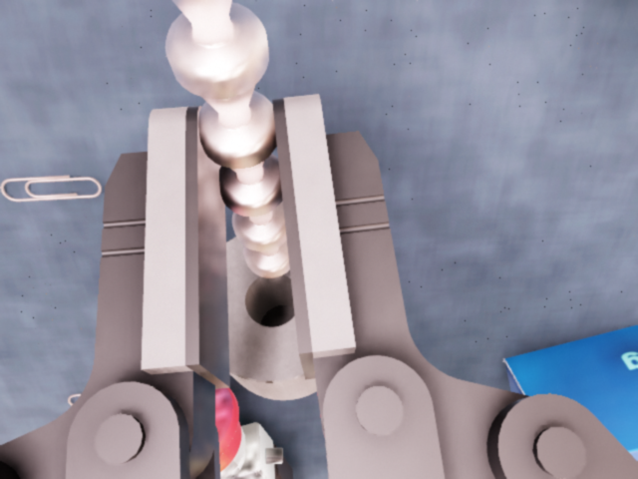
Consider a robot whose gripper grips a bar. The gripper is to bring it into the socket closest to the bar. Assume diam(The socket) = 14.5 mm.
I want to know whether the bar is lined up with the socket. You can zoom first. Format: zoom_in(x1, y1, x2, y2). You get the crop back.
zoom_in(160, 170, 360, 370)
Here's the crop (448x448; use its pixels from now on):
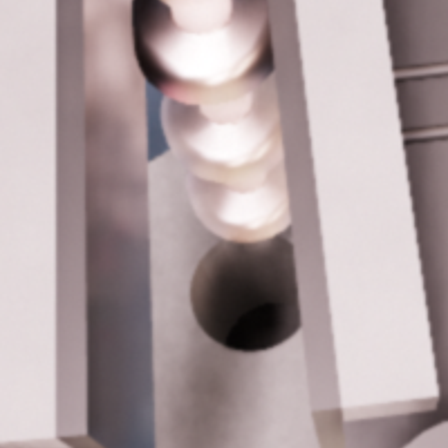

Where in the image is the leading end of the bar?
(248, 190)

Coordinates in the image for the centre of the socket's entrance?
(252, 290)

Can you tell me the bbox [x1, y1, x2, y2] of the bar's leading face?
[191, 137, 306, 244]

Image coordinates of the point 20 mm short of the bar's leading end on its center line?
(226, 105)

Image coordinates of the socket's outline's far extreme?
(234, 234)

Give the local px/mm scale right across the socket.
8.7

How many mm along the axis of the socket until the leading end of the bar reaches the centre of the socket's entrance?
24.2 mm

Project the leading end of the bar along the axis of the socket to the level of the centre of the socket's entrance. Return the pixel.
(270, 263)

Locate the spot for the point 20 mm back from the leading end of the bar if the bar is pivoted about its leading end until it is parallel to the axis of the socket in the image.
(224, 107)

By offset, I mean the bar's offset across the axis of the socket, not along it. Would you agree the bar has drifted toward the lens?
No

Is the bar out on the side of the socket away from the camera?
Yes

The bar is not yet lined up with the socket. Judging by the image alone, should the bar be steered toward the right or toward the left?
Toward the left

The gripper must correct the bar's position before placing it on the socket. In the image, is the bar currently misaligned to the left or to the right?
To the right

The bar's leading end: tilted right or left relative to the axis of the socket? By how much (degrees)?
1° left
